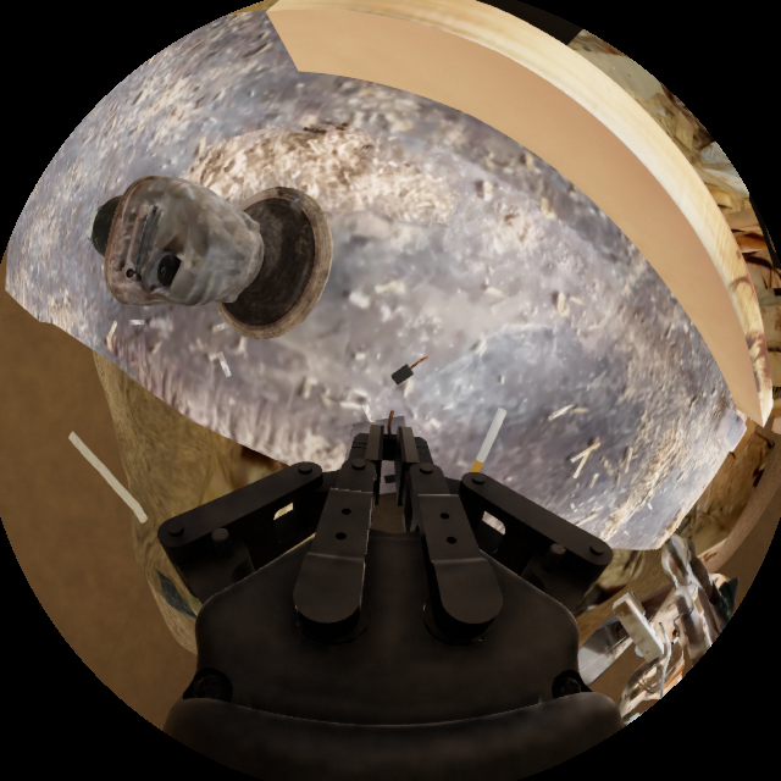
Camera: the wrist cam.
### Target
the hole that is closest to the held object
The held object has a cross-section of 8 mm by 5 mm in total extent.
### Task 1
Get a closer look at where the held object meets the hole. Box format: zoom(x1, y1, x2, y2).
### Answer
zoom(320, 370, 450, 500)
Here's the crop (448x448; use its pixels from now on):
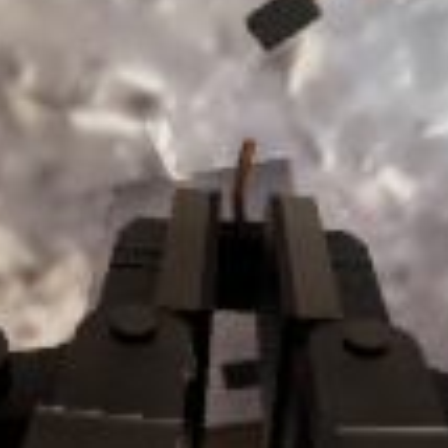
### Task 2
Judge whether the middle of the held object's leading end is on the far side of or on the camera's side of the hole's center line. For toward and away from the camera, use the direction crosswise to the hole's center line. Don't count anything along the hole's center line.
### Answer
far side
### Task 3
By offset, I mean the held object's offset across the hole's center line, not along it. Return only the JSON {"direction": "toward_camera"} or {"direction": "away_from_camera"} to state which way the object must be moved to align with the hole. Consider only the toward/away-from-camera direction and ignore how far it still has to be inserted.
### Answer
{"direction": "toward_camera"}
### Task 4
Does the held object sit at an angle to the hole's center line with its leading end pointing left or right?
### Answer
left
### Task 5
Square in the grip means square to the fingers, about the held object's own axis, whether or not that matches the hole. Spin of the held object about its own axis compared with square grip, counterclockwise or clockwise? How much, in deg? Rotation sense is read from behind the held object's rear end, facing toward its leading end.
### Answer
Hard to tell from this view: somewhere between 8.0° clockwise and 23.0° counterclockwise. I'd look again from closer, or from another side.
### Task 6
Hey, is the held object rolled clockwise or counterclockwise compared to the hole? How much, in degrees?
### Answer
Unclear from this view: probably between 13.0° clockwise and 18.0° counterclockwise. A closer look or another angle would help.
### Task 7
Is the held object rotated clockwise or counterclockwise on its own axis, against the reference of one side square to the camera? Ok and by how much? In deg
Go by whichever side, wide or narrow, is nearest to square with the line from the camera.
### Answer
Hard to tell from this view: somewhere between 3.0° clockwise and 28.0° counterclockwise. A closer look or another angle would help.
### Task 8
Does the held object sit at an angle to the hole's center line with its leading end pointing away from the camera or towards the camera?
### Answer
away
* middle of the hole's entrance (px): (249, 373)
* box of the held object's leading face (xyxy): [208, 291, 260, 314]
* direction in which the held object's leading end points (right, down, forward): [-0.08, 0.90, 0.43]
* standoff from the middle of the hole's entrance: 12.1 mm
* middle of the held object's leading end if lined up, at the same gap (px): (234, 314)
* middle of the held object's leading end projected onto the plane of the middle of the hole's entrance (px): (248, 361)
